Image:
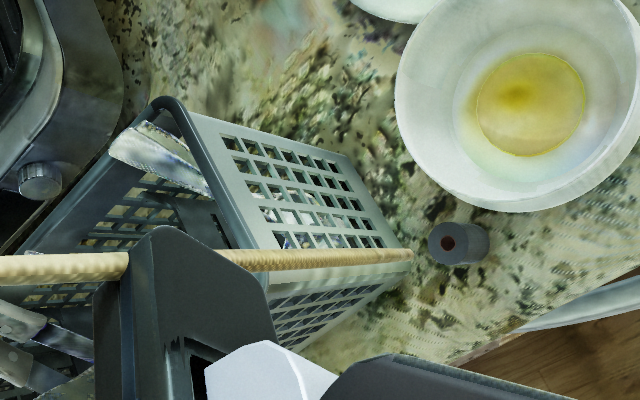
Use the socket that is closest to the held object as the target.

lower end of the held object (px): (408, 254)
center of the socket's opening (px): (447, 243)
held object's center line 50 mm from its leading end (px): (381, 255)
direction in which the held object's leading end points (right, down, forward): [0.34, 0.08, 0.94]
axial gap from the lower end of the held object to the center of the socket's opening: 3.02 cm
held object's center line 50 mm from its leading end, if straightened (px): (353, 256)
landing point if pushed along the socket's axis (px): (433, 253)

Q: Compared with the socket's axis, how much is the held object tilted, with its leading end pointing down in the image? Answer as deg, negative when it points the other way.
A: 0

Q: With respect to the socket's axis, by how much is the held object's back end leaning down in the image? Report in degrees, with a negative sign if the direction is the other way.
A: 0

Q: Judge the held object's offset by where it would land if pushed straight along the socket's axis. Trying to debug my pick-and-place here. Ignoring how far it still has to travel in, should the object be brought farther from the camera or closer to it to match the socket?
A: Closer

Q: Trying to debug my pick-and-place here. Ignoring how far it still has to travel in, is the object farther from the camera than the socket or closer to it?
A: Farther

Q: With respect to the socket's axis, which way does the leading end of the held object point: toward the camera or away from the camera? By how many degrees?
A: away, 13°

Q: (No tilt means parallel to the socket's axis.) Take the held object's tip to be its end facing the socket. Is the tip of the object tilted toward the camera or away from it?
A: away
